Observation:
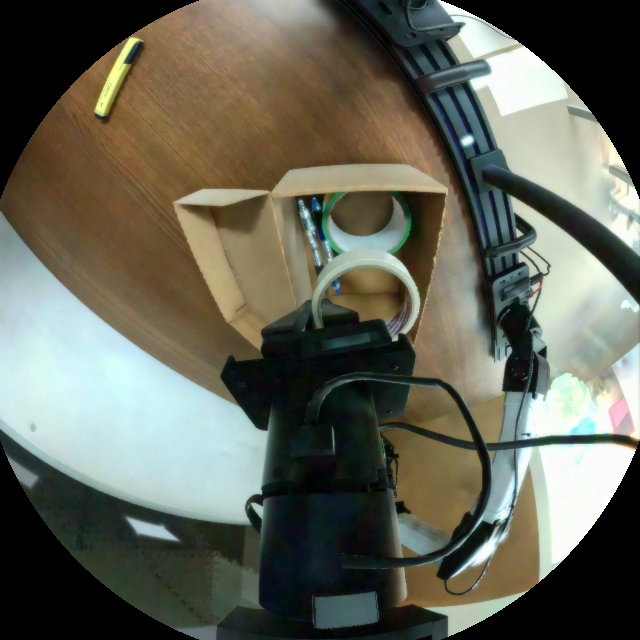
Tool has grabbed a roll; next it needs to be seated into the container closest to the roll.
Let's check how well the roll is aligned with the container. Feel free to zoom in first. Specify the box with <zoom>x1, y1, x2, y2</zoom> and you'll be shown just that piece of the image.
<zoom>180, 120, 510, 450</zoom>
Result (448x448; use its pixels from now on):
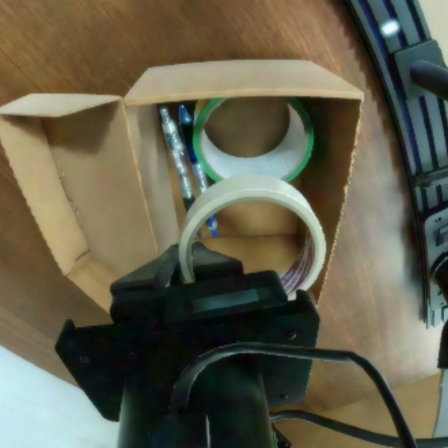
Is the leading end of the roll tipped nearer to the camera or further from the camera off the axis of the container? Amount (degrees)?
10.1° further
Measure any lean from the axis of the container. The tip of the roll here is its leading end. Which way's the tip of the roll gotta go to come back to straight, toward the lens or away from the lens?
Toward
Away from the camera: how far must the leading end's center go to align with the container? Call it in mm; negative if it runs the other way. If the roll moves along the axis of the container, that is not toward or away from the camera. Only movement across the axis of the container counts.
-2
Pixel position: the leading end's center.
[250, 238]
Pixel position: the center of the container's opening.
[248, 227]
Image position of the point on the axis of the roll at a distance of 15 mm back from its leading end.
[252, 250]
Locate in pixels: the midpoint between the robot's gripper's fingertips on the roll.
[187, 251]
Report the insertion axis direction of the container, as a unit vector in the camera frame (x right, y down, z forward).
[0.03, -0.73, 0.69]
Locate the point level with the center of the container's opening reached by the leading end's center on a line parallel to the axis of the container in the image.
[248, 229]
